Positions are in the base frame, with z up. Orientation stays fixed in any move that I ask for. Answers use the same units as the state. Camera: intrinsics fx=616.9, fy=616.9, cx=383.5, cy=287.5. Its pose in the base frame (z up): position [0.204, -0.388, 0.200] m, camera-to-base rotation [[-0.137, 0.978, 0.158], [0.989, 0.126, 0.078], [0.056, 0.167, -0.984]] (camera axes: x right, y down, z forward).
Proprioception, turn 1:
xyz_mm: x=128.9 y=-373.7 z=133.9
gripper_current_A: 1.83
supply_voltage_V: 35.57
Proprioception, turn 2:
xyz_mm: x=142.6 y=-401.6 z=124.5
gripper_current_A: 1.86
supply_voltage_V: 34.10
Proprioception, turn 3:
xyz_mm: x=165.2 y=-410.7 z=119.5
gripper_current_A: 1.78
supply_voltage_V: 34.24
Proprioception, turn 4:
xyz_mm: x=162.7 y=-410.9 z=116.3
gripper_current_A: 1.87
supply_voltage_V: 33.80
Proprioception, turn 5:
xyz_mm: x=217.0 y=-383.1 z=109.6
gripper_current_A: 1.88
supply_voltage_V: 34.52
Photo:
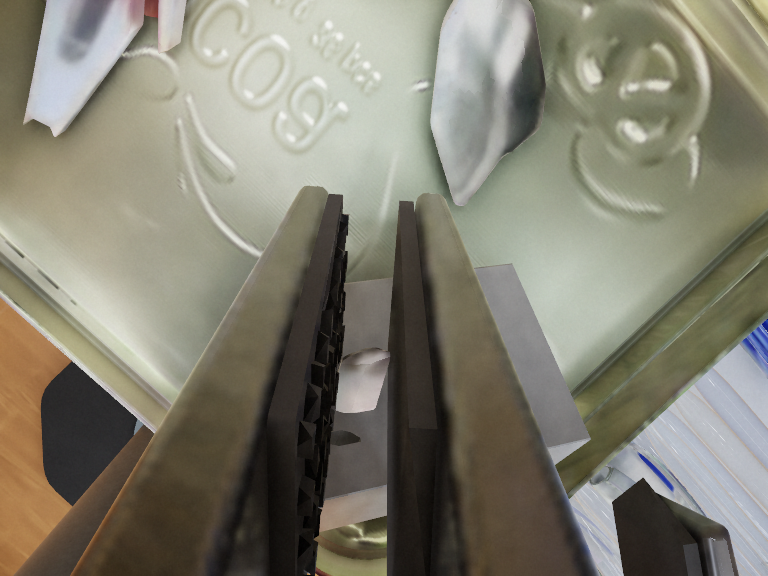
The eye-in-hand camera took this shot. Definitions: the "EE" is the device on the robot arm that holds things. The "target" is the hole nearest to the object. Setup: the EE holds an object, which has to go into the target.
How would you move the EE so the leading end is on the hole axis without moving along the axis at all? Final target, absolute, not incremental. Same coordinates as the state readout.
x=212.4 y=-381.1 z=105.1
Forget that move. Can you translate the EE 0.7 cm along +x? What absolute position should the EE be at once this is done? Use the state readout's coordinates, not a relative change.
x=224.0 y=-383.1 z=109.6
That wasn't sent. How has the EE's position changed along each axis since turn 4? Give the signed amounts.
x=54.3 y=27.8 z=-6.7
